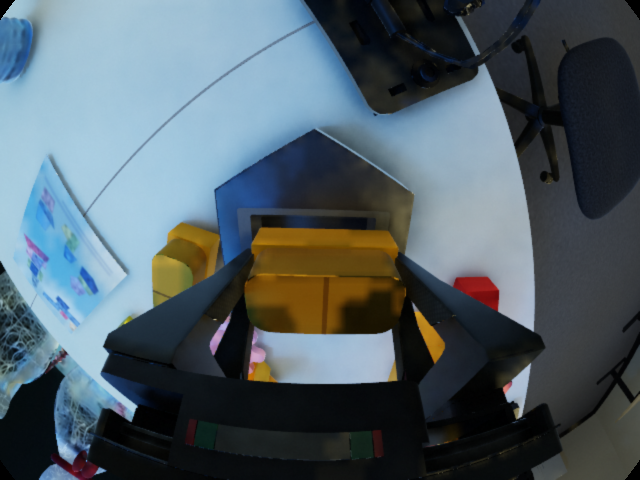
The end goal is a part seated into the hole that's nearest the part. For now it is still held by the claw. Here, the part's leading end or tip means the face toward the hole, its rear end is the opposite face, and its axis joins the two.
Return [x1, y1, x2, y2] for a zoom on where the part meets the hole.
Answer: [200, 100, 480, 380]
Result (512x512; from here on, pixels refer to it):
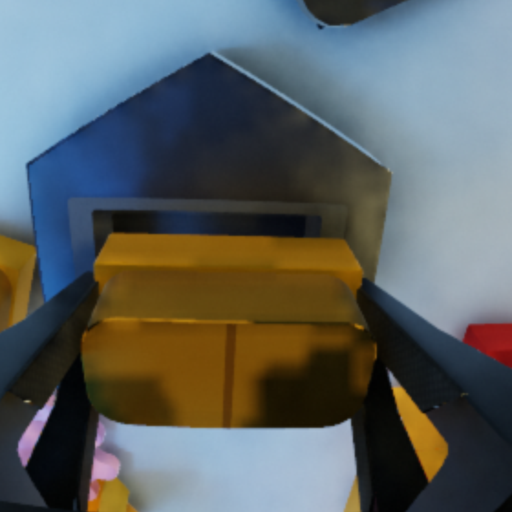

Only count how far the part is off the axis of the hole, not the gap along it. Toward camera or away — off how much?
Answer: 2.9 mm away from the camera.

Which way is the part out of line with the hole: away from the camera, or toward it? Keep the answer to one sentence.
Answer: It is out of line away from the camera.

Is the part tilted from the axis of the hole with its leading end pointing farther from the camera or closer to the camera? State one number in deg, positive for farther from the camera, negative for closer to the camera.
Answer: 1

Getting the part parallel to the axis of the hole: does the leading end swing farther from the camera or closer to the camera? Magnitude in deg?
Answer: 1° closer

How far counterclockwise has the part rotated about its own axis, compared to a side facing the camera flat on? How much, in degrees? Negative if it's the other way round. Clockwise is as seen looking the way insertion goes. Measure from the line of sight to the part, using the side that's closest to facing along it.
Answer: -3

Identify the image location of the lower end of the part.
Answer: [226, 287]

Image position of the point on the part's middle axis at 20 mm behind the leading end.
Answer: [227, 328]

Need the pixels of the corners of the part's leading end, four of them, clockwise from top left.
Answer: [108, 232], [346, 238], [331, 336], [116, 331]

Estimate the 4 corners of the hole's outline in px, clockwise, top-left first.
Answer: [91, 209], [322, 215], [310, 315], [100, 308]

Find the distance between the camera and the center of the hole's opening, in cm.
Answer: 13.8 cm

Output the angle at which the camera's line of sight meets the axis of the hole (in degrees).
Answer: 26

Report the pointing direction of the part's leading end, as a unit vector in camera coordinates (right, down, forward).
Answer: [0.00, -0.42, 0.91]

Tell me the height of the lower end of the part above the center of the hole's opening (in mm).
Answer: 7.8

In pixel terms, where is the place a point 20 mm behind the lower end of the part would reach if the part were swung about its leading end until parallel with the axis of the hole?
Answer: [226, 328]

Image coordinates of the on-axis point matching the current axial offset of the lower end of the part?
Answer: [204, 277]

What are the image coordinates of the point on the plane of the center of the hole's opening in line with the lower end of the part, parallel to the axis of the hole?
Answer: [226, 274]
